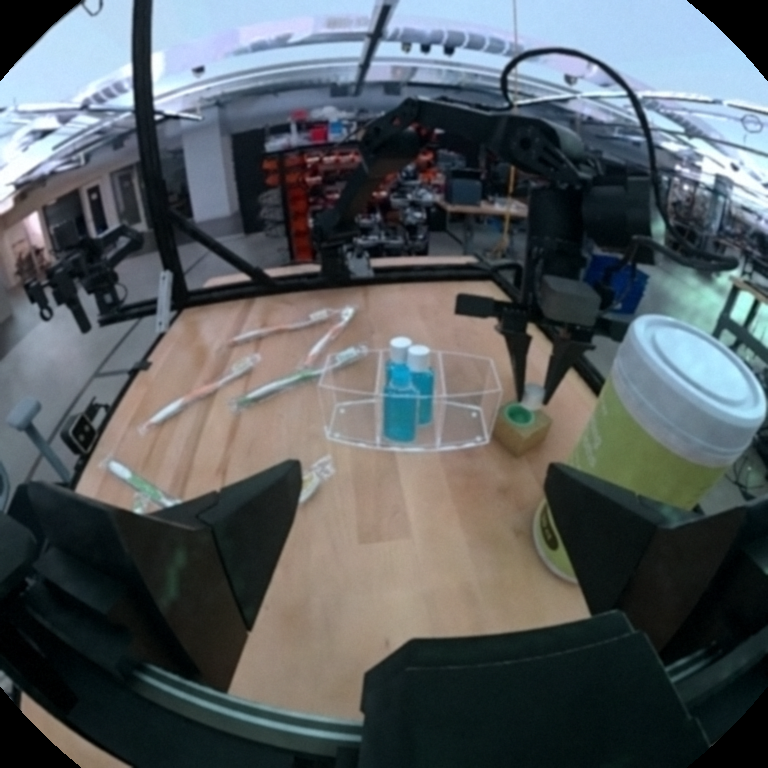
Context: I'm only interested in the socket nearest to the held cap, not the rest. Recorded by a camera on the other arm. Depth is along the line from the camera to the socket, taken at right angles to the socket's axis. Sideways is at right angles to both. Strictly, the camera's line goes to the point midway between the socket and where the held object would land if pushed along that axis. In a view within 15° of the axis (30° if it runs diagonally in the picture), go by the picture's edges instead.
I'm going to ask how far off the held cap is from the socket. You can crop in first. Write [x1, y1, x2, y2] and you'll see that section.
[460, 380, 560, 480]
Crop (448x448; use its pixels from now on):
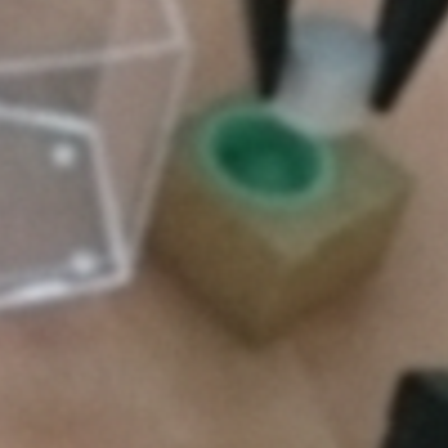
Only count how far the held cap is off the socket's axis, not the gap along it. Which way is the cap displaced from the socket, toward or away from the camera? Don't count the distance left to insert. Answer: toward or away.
toward
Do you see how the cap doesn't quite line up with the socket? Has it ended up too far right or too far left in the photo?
It's ended up too far right.
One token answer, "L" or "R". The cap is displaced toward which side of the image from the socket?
R
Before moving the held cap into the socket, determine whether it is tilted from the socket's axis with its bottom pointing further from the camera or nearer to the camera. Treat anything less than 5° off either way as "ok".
ok
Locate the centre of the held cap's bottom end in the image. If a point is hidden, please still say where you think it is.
(314, 102)
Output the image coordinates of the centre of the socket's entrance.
(266, 154)
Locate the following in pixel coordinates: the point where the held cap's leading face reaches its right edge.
(360, 118)
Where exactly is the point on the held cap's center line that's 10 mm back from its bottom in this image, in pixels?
(325, 69)
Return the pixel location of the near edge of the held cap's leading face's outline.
(304, 133)
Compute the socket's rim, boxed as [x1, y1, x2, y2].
[211, 114, 321, 196]
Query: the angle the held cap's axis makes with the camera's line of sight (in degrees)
51°
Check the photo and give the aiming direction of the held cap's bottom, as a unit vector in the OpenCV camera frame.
[0.01, 0.77, 0.63]
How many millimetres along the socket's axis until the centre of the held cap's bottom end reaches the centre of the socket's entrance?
28 mm
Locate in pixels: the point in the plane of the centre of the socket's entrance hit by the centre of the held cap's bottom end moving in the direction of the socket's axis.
(284, 187)
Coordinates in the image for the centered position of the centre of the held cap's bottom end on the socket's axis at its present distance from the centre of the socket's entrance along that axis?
(294, 69)
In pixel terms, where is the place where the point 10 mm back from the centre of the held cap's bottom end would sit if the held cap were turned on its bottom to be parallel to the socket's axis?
(325, 69)
